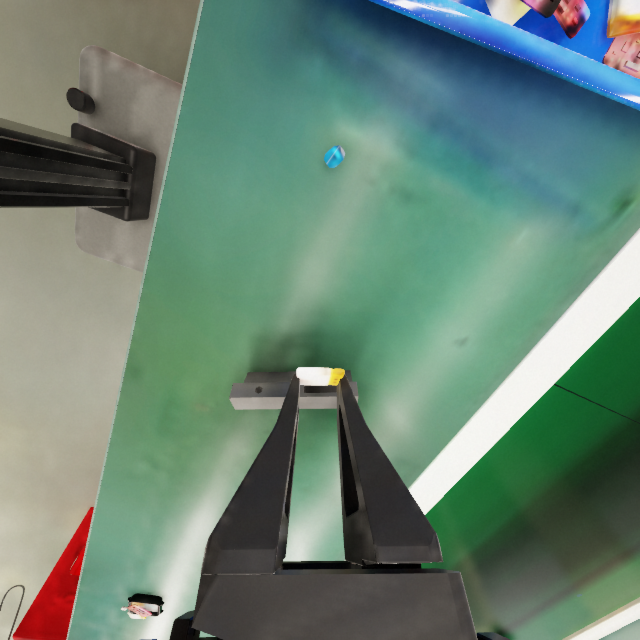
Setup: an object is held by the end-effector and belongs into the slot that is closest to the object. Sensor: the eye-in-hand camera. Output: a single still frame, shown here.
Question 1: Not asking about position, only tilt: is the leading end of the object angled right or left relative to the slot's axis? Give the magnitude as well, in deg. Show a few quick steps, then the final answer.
Leading end at (318, 383)
20 mm back along its center line: (320, 371)
If it were straight, that would be at (317, 361)
The difference has a component of 2.6 px right
At about 2.01 px/mm, that's 2.6 / 2.01 = 1.3 mm
Its rear end leans asin(1.3 / 20) = 4° that way, so its leading end points left
So: left, 4°
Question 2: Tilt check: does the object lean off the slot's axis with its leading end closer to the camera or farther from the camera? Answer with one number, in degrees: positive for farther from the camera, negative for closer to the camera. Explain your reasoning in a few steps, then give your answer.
Leading end at (318, 383)
20 mm back along its center line: (320, 371)
If it were straight, that would be at (317, 361)
The difference has a component of 8.7 px closer to the camera
At about 1.68 px/mm, that's 8.7 / 1.68 = 5.2 mm
Its rear end leans asin(5.2 / 20) = 15° that way, so its leading end points farther from the camera
So: 15
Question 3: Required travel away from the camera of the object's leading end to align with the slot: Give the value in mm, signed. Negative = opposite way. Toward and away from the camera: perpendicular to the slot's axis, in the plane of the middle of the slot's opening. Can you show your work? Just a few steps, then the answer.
Leading end at (318, 383), slot at (321, 389)
Gap along the axis ≈ 31.5 mm
Pushed straight in, it lands at (319, 409)
Its miss has a component of 19.9 px closer to the camera
Scale that way ≈ 1.39 px/mm
Offset = 19.9 / 1.39 = 14.3 mm
So: 14.3
